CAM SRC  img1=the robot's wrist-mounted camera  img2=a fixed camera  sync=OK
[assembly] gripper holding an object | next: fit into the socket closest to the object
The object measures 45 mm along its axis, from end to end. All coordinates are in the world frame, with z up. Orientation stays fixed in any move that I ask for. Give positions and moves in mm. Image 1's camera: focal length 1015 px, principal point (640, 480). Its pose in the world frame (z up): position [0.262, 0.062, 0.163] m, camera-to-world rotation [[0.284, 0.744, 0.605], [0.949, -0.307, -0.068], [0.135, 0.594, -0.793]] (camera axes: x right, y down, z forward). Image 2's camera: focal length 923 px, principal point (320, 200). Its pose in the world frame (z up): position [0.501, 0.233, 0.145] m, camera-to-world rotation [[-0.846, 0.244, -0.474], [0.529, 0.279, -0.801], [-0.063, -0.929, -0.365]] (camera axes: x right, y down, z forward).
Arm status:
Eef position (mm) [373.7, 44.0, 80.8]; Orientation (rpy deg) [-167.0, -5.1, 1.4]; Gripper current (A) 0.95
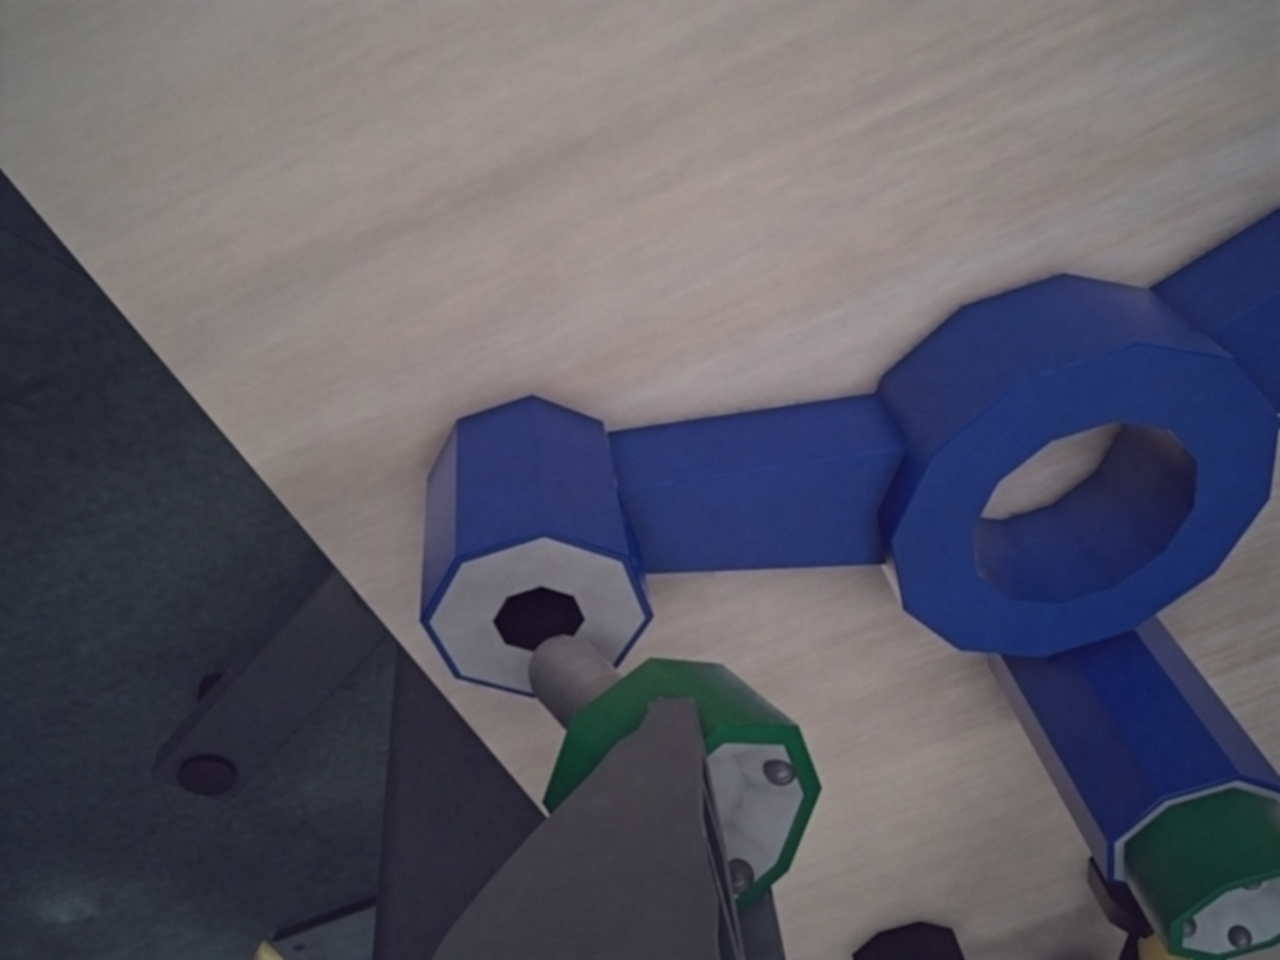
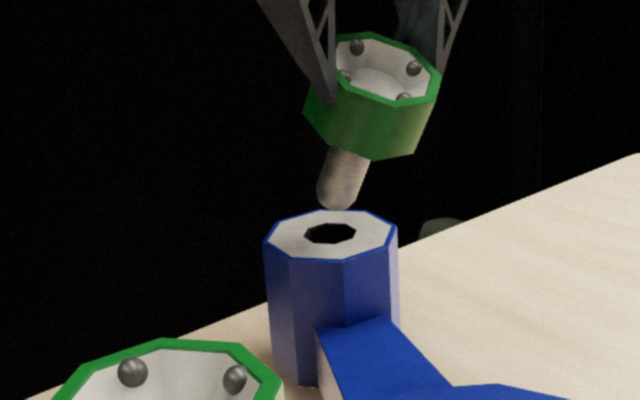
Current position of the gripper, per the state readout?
[373.7, 44.0, 80.8]

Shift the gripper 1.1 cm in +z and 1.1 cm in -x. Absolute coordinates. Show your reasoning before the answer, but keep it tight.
Now at [373.7, 44.0, 80.8]
Move by [-11.0, 0.0, 11.0]
x: 373.7 - 11.0 = 362.7
y: 44.0 + 0.0 = 44.0
z: 80.8 + 11.0 = 91.8
=> [362.7, 44.0, 91.8]

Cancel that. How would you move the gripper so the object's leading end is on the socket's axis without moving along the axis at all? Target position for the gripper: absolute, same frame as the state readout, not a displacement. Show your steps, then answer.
Now at [373.7, 44.0, 80.8]
Move by [0.5, -2.2, 0.0]
x: 373.7 + 0.5 = 374.2
y: 44.0 - 2.2 = 41.8
z: 80.8 + 0.0 = 80.8
=> [374.2, 41.8, 80.8]
